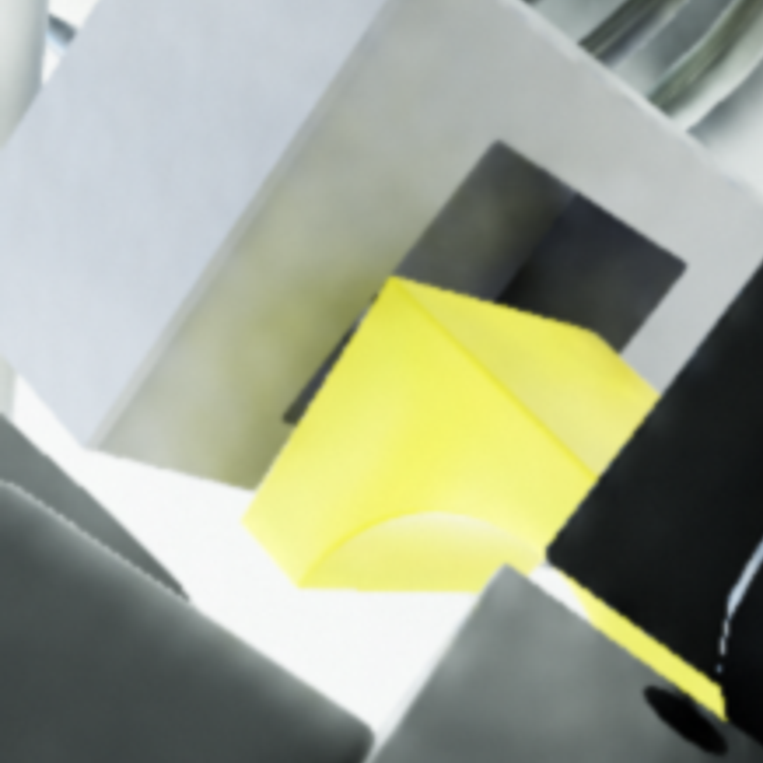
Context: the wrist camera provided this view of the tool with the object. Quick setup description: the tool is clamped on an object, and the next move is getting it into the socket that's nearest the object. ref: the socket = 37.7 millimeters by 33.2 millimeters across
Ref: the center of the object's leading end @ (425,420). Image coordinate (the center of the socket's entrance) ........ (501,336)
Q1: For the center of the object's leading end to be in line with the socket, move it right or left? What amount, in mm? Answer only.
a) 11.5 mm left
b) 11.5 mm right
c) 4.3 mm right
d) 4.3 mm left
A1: b

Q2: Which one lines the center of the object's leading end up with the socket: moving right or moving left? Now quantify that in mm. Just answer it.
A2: Right, 11.5 mm

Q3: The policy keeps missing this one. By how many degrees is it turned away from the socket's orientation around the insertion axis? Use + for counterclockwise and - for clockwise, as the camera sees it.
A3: 7°

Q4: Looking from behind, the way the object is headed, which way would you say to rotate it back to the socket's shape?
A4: Clockwise.

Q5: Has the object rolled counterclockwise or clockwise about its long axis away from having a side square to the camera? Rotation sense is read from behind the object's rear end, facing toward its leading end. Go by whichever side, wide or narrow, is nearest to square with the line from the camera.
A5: Counterclockwise

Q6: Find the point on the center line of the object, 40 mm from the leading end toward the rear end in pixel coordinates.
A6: (678,678)

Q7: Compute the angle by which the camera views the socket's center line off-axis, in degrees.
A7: 53 deg

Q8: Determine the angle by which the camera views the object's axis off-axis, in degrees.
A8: 54 deg

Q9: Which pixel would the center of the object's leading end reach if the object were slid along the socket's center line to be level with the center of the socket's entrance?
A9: (417,412)

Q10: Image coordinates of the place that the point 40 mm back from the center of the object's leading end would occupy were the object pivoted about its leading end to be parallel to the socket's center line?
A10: (675,678)
